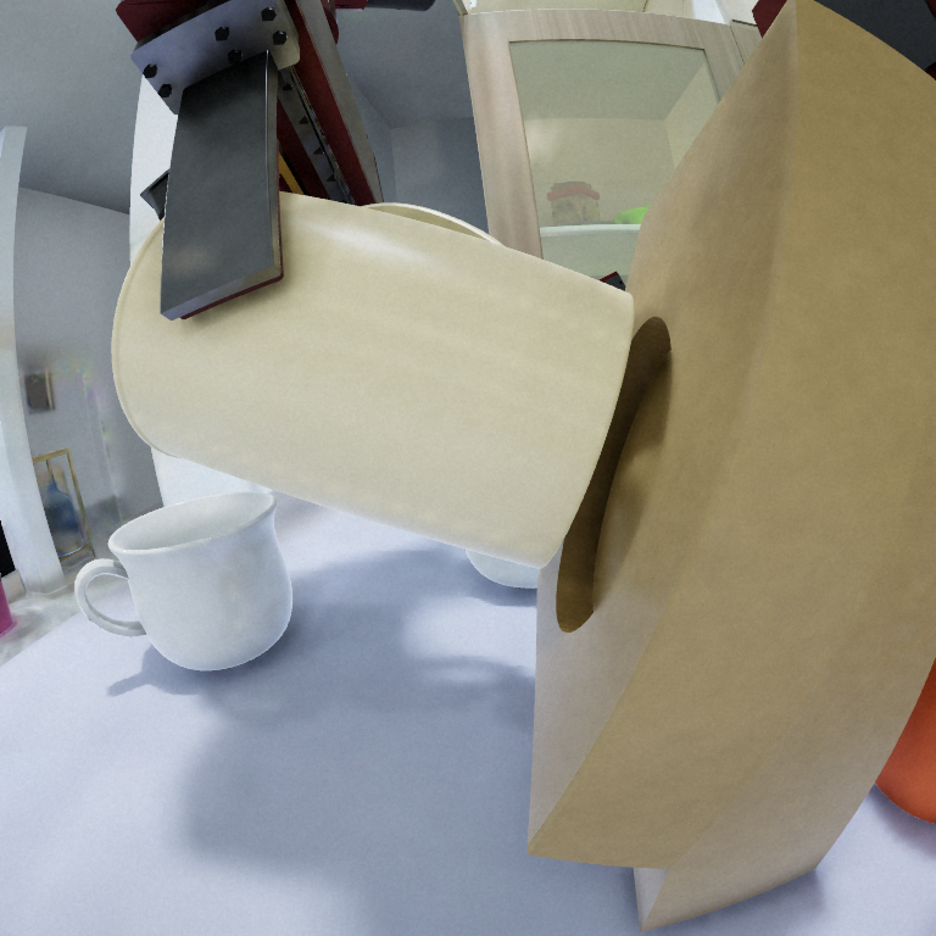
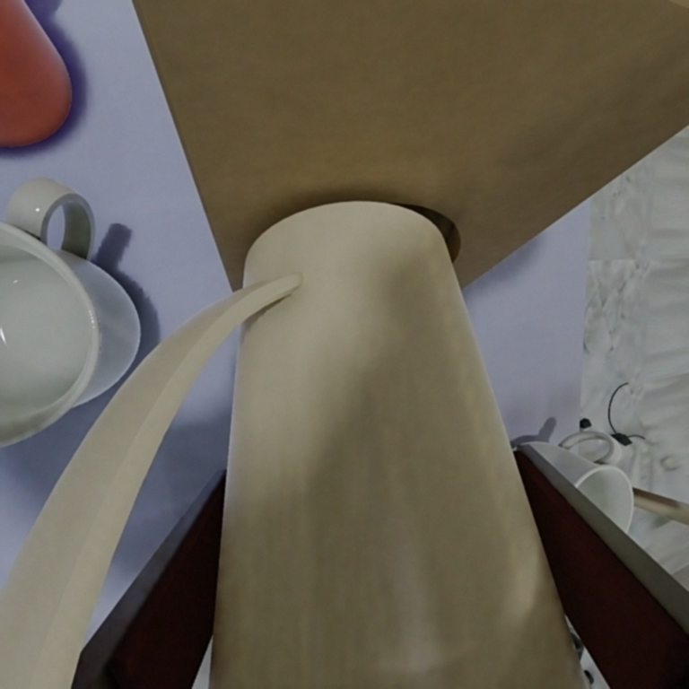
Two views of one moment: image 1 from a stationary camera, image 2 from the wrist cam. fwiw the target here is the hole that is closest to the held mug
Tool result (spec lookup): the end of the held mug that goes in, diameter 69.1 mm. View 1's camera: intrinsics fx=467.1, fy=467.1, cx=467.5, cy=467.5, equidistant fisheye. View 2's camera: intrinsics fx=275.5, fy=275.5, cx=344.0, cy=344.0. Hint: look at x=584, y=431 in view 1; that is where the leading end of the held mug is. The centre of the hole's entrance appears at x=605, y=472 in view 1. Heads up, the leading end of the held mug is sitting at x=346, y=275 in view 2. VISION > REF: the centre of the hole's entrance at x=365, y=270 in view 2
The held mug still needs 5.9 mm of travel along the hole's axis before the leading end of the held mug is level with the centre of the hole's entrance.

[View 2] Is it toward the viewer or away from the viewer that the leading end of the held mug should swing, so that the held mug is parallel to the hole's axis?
Toward
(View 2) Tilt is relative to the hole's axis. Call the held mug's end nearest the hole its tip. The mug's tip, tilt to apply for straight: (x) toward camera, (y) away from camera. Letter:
x
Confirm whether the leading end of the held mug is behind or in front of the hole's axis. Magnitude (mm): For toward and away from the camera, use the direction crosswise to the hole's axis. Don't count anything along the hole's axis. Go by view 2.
In front, 9.6 mm
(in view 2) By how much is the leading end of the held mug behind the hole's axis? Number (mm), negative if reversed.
-9.6
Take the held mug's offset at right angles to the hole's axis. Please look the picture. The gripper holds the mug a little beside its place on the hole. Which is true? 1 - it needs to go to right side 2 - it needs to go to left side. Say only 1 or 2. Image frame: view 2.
1
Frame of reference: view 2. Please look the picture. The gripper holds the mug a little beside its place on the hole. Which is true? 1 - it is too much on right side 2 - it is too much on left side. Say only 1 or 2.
2
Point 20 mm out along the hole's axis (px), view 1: x=518, y=447
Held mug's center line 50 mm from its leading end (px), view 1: x=389, y=369
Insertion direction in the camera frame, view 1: [0.96, 0.28, -0.08]
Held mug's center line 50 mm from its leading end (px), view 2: x=361, y=419
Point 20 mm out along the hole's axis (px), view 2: x=372, y=318
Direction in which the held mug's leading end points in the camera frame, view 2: [-0.10, -0.95, 0.29]
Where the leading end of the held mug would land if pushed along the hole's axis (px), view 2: x=344, y=260
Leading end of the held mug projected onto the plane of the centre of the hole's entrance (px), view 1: x=607, y=438
